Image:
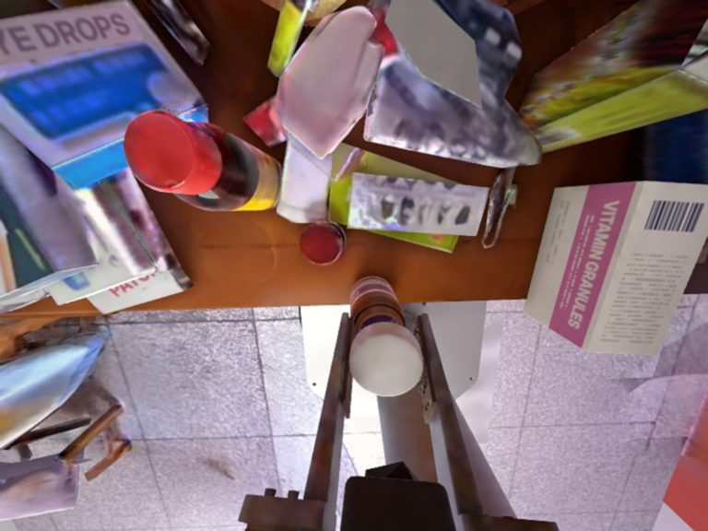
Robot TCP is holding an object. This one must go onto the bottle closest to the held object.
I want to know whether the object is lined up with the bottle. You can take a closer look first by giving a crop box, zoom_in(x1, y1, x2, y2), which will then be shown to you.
zoom_in(330, 290, 450, 410)
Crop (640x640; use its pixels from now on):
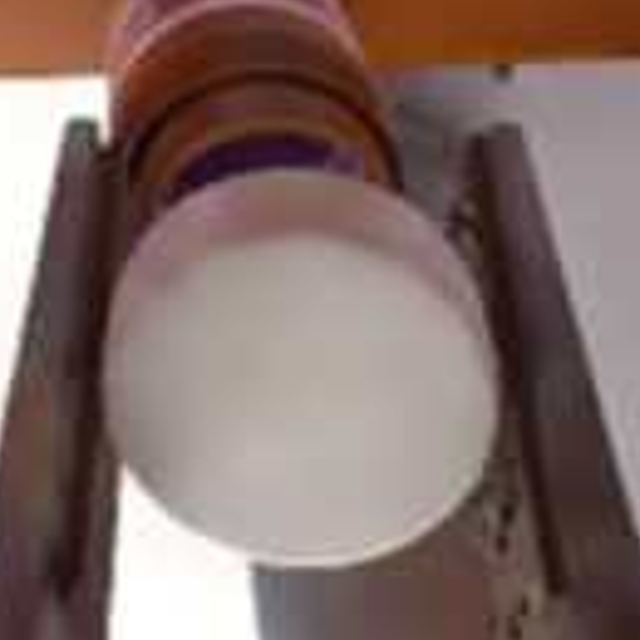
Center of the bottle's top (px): [271, 244]
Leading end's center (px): [295, 335]
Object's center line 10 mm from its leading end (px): [298, 401]
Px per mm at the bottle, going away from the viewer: 7.9
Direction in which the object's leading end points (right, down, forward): [0.09, -0.25, 0.96]
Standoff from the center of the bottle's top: 17.5 mm
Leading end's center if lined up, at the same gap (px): [292, 338]
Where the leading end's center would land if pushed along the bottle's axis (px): [273, 242]
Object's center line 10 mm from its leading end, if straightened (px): [310, 401]
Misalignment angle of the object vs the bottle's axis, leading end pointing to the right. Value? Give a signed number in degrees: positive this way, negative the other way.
6
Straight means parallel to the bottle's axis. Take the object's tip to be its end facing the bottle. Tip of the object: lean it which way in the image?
Left
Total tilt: 6 degrees
